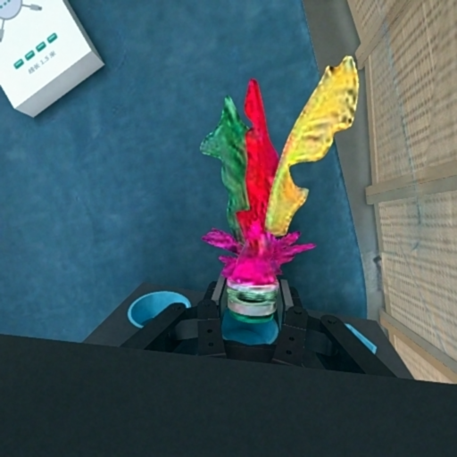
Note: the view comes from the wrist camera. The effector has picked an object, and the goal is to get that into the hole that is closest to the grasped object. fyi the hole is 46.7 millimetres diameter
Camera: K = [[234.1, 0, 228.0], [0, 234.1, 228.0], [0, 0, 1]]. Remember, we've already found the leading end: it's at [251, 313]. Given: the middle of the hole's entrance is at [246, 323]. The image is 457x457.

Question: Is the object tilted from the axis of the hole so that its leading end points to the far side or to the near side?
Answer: near side
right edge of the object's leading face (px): [273, 316]
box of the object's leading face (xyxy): [229, 306, 273, 323]
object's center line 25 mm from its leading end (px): [252, 282]
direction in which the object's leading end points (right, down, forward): [-0.04, 1.00, 0.03]
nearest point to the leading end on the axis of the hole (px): [247, 313]
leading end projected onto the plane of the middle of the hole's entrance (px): [249, 324]
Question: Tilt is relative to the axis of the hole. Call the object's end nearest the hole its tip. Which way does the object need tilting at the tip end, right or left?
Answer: Left
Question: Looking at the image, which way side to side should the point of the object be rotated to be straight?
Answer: Left
